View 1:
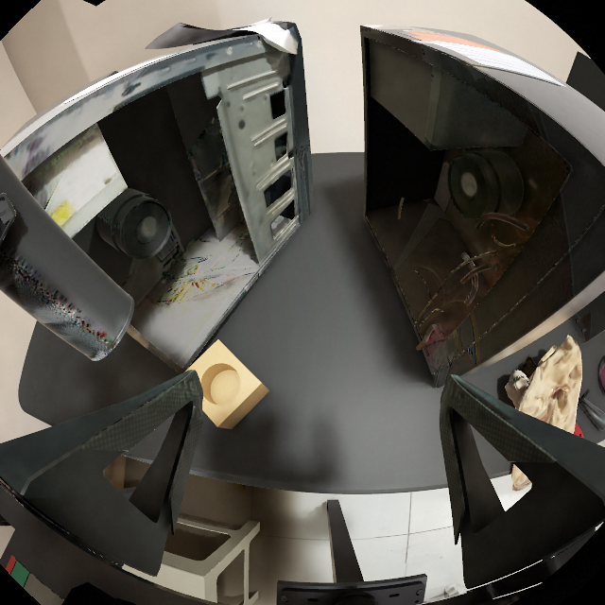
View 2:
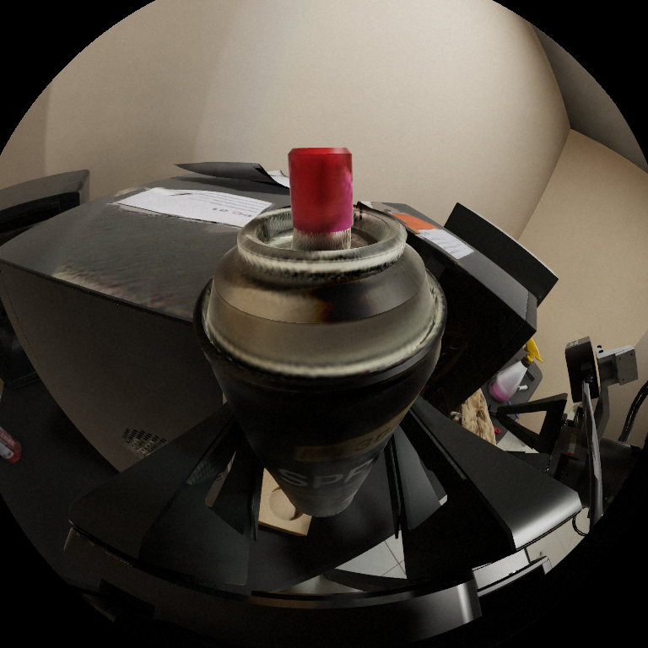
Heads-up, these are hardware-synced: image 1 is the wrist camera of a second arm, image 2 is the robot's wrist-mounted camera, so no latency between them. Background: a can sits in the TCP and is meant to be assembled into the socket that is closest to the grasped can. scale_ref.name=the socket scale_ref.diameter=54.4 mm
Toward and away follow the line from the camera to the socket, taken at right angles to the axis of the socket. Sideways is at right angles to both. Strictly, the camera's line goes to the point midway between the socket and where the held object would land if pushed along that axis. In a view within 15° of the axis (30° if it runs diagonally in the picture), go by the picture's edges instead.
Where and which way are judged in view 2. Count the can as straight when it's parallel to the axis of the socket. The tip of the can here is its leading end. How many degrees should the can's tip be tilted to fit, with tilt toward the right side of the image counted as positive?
-17°
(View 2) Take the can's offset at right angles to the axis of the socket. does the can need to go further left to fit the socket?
no
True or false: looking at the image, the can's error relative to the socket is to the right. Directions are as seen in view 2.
False
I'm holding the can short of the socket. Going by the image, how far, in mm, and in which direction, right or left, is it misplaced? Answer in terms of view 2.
11.3 mm, left
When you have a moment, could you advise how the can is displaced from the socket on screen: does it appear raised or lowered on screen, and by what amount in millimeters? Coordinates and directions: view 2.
Lowered, 12.3 mm
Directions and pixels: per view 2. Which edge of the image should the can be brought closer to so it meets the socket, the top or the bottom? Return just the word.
top
